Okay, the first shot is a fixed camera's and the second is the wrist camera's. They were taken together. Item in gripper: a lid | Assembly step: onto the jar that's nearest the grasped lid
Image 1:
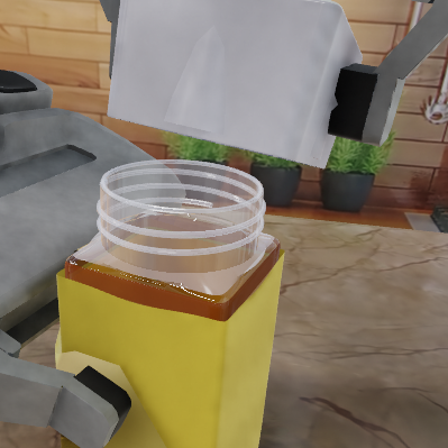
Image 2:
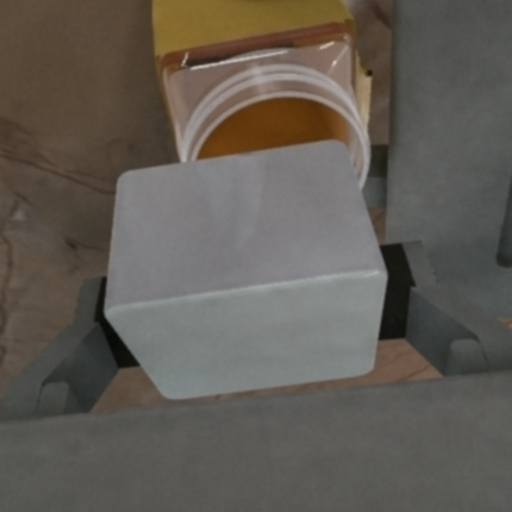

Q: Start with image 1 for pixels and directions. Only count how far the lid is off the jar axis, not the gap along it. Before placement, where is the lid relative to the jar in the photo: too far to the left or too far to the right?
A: It's too far to the right.
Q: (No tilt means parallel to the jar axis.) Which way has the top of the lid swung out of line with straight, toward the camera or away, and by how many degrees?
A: Away from the camera, 14°
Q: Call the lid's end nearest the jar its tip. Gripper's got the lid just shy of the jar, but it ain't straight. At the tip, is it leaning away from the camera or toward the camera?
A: Toward
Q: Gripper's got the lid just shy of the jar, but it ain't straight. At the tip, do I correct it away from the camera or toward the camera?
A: Away
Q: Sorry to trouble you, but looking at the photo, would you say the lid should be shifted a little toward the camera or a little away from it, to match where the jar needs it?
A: away
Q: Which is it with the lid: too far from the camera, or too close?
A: Too close to the camera, 2.1 mm.
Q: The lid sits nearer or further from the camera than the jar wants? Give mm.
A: Nearer, 2.1 mm.
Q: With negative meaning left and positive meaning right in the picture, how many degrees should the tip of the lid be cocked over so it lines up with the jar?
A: 10°
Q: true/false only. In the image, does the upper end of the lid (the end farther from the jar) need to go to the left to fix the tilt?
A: true
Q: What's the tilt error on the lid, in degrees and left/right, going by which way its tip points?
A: 10° left
